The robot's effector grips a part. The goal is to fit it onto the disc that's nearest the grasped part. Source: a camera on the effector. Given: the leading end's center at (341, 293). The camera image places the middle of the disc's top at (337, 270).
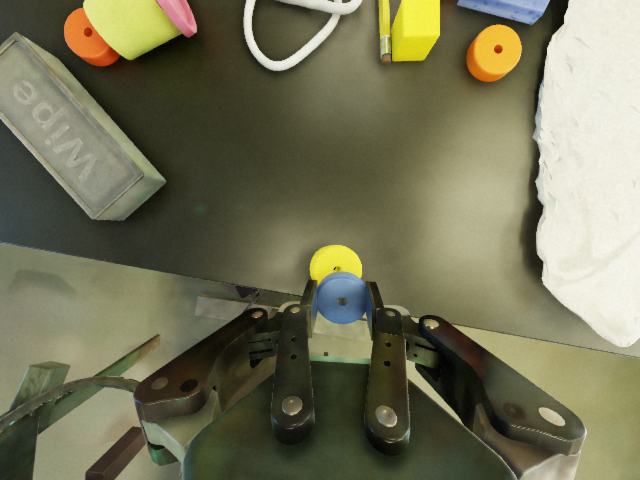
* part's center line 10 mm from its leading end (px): (341, 300)
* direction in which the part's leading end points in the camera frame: [0.09, -0.25, 0.96]

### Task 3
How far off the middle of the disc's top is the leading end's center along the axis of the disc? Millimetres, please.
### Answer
Hard to tell when looking along the axis: probably 1 to 19 mm. A side view would help.
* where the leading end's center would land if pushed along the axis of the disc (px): (341, 292)
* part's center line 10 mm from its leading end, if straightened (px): (343, 298)

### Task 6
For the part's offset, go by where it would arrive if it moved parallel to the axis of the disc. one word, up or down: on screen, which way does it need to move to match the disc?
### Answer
up

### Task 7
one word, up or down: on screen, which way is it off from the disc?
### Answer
down

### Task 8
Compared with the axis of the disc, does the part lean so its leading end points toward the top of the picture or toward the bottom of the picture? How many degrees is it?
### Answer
up, 12°
